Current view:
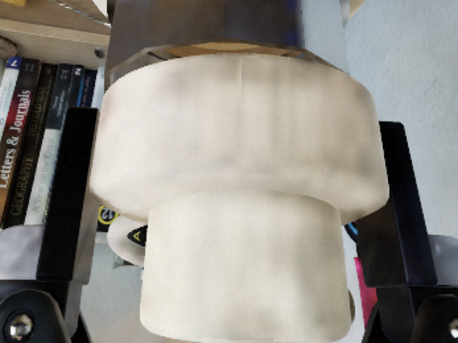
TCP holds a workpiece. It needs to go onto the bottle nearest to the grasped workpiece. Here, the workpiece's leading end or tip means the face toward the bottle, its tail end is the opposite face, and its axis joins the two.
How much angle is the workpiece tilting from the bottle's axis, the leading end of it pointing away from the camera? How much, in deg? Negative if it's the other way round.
-1
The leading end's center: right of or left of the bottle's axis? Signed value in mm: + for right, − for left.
+2.9
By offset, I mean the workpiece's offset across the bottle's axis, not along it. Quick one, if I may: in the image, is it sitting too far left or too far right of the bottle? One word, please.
right
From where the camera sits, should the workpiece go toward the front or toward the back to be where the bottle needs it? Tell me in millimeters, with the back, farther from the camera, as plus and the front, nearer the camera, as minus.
-5.3 mm
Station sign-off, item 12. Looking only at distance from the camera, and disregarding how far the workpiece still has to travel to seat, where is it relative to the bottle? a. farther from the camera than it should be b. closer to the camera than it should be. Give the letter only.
a
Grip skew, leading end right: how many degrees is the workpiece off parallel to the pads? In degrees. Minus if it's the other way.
+1
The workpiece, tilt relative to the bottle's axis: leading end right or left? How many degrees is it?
1° right
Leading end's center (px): (236, 114)
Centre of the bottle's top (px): (225, 101)
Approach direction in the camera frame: [0.02, -0.89, 0.46]
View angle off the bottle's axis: 67°
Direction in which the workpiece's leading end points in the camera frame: [0.03, -0.90, 0.44]
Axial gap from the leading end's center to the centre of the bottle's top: 1.6 mm
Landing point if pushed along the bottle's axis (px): (236, 109)
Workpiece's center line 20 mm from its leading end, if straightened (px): (236, 190)
